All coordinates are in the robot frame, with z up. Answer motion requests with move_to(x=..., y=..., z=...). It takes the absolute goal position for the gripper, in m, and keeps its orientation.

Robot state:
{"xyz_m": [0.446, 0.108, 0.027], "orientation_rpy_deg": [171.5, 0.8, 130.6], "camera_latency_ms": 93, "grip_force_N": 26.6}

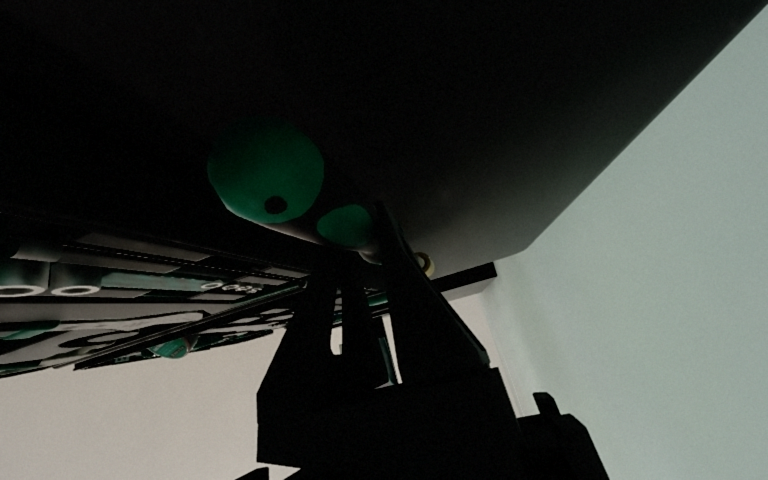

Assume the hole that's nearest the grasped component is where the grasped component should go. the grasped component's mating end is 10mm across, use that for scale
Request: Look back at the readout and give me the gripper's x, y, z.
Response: [0.446, 0.108, 0.027]
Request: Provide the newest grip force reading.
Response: 26.6 N
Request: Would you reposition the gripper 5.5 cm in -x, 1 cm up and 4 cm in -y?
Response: move_to(x=0.391, y=0.068, z=0.037)
